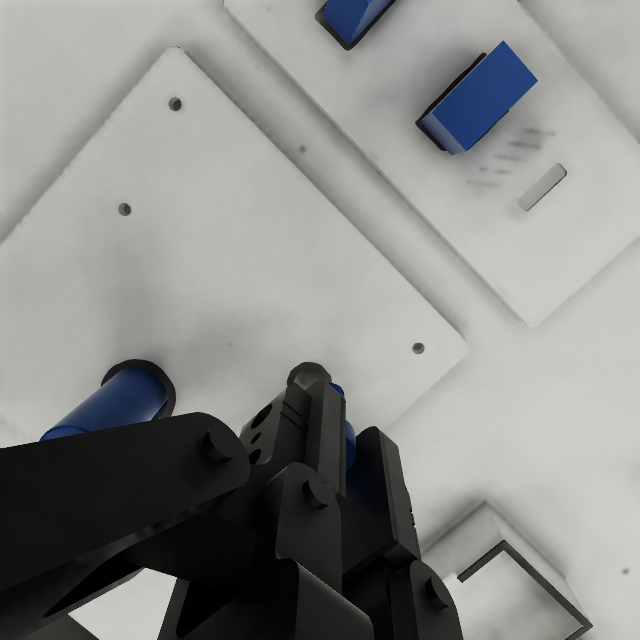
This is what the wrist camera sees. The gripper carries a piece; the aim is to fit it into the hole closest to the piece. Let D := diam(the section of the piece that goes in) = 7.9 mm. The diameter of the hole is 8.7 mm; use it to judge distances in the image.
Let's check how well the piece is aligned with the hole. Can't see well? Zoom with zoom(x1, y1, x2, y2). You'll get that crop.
zoom(250, 310, 370, 430)
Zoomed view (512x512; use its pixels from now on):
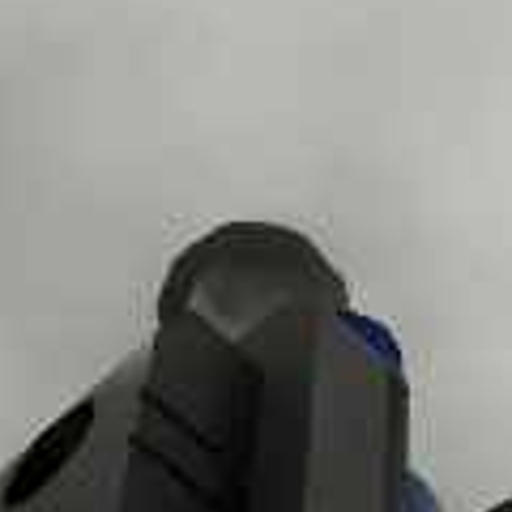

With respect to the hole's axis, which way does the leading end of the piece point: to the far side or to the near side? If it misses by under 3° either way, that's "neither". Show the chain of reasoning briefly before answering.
If it were straight, the piece would be seen about 21° from end-on
It's seen about 29° from end-on
Its back end leans 29 - 21 = 8° to the far side, so its leading end points to the near side
So: near side

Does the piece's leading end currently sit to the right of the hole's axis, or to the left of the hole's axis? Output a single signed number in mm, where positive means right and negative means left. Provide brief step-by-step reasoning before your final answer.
Leading end at (340, 361), hole at (254, 316)
Gap along the axis ≈ 6.9 mm
Pushed straight in, it lands at (341, 323)
Its miss has a component of 87.6 px right
Scale that way ≈ 15.14 px/mm
Offset = 87.6 / 15.14 = 5.8 mm
So: 5.8

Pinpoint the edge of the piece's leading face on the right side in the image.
(403, 365)

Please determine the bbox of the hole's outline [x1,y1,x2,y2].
[188, 253, 321, 379]

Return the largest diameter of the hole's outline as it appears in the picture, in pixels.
133

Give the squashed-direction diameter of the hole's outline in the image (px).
126

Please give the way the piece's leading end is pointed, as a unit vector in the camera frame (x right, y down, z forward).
[0.02, -0.37, 0.93]

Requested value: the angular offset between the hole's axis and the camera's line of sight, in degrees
20
